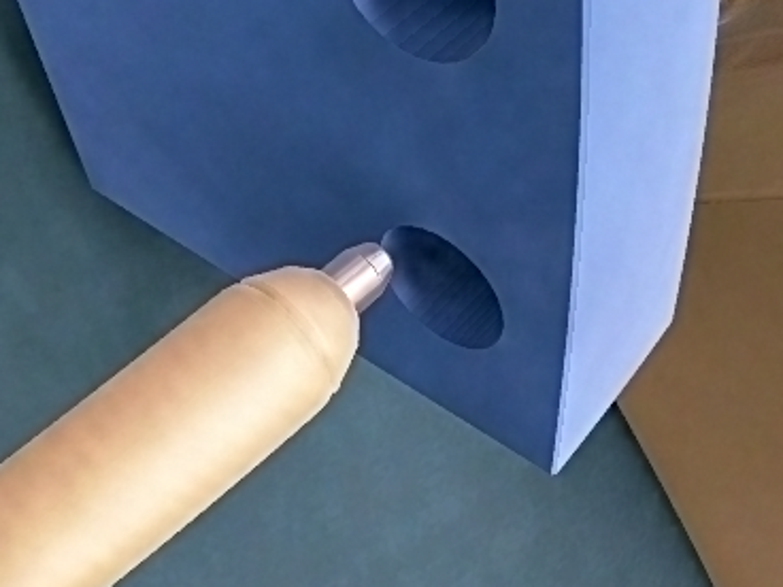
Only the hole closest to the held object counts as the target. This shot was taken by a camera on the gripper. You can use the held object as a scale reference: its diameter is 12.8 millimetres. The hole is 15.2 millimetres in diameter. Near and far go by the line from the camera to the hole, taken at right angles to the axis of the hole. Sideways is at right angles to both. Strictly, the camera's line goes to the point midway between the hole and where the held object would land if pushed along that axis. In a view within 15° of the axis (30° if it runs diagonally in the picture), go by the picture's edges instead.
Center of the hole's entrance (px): (440, 289)
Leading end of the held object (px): (381, 255)
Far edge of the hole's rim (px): (412, 313)
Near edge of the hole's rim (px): (471, 260)
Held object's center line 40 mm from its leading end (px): (13, 557)
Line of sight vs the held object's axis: 64 degrees
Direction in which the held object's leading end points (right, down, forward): [0.76, -0.57, 0.30]
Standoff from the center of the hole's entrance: 6.5 mm
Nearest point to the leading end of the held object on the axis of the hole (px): (398, 331)
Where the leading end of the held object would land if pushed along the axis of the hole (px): (427, 212)

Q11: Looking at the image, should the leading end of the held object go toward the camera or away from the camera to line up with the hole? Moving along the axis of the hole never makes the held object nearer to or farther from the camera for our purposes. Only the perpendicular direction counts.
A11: Away

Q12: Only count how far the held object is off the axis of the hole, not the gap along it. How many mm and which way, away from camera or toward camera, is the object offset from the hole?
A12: 7.9 mm toward the camera.

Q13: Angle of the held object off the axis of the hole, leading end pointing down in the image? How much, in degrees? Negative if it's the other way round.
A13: 2

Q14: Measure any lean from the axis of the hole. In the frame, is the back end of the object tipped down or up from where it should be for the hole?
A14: up

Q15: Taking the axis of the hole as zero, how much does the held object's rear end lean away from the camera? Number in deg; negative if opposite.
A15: 3

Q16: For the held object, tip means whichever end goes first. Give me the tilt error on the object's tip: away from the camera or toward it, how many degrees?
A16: Toward the camera, 3°
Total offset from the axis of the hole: 10.0 mm
